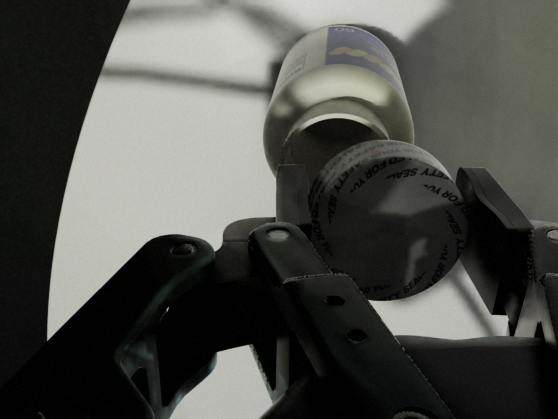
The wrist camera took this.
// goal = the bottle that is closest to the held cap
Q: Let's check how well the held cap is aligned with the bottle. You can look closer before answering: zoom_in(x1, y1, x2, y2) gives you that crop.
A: zoom_in(220, 10, 520, 310)
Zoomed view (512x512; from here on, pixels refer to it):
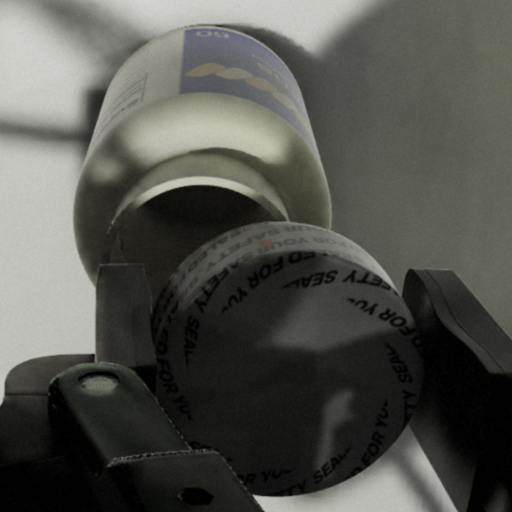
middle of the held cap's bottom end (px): (268, 331)
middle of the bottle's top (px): (199, 273)
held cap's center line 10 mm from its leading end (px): (279, 359)
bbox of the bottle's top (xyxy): [98, 177, 302, 362]
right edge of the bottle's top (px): (303, 267)
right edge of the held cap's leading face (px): (386, 319)
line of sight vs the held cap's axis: 26.4°

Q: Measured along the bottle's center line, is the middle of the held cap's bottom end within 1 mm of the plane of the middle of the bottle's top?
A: no
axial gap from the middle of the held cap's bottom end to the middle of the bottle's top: 7.6 mm
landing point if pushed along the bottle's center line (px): (266, 311)
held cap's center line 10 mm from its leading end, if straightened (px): (272, 362)

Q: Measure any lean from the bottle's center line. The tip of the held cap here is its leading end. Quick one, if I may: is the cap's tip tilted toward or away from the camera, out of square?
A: Away

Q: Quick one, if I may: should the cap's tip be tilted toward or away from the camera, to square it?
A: Toward

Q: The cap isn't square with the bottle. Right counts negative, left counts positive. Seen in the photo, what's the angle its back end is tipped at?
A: -6.1°

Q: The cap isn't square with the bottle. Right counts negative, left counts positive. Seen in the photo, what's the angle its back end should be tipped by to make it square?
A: 6.1°

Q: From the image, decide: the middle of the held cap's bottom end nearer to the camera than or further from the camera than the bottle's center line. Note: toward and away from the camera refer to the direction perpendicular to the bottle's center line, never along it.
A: further

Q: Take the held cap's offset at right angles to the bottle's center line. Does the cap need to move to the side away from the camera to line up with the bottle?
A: No
